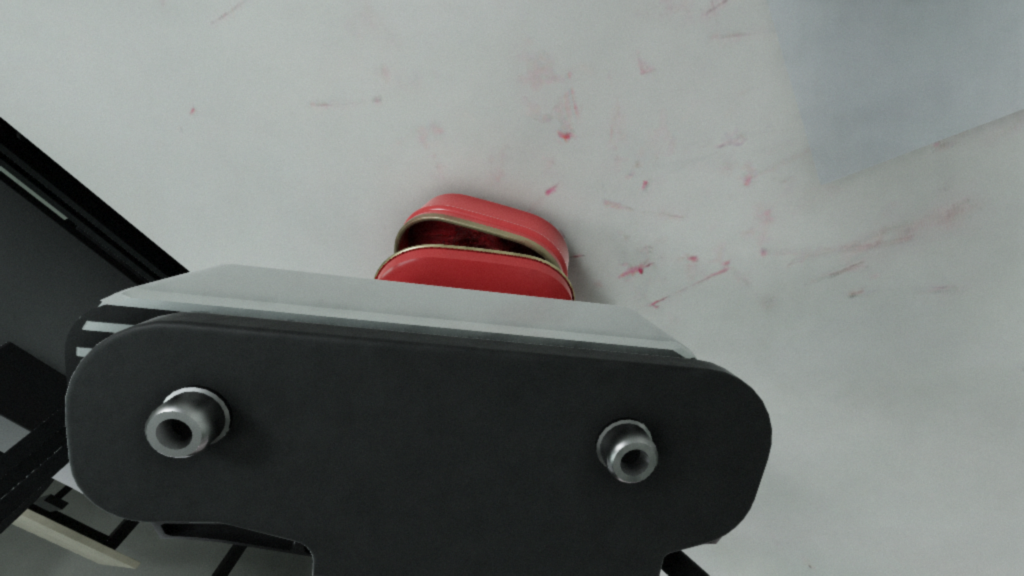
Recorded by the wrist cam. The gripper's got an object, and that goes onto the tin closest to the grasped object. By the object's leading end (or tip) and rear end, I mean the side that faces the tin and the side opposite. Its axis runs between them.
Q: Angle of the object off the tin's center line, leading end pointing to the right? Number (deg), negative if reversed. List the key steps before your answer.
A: Leading end at [467, 363]
10 mm back along its center line: [465, 379]
If it were straight, that would be at [460, 379]
The difference has a component of 5.4 px to the right
At about 2.14 px/mm, that's 5.4 / 2.14 = 2.5 mm
Its rear end leans asin(2.5 / 10) = 14° that way, so its leading end points to the left
Answer: -14
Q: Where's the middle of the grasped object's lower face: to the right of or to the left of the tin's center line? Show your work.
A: Leading end at [467, 363], tin at [468, 332]
Gap along the axis ≈ 18.9 mm
Pushed straight on, it lands at [479, 335]
Its miss has a component of 11.0 px to the right
Scale that way ≈ 1.92 px/mm
Offset = 11.0 / 1.92 = 5.7 mm
Answer: Right
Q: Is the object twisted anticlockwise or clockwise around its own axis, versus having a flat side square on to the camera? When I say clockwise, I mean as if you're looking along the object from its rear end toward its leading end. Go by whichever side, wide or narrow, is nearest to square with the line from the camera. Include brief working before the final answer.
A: Across its leading end, its midline runs from [376, 355] to [553, 370]
Square to the camera, that would run from [376, 358] to [554, 368]
So it's rolled about 2° clockwise
Answer: Clockwise
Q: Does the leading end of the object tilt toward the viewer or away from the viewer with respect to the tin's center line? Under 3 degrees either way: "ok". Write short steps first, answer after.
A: Leading end at [467, 363]
10 mm back along its center line: [465, 379]
If it were straight, that would be at [460, 379]
The difference has a component of 1.4 px toward the viewer
At about 1.23 px/mm, that's 1.4 / 1.23 = 1.1 mm
Its rear end leans asin(1.1 / 10) = 6° that way, so its leading end points away from the viewer
Answer: Away
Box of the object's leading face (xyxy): [372, 244, 574, 440]
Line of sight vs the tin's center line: 50 degrees
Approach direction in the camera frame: [0.25, -0.62, 0.74]
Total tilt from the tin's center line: 16 degrees
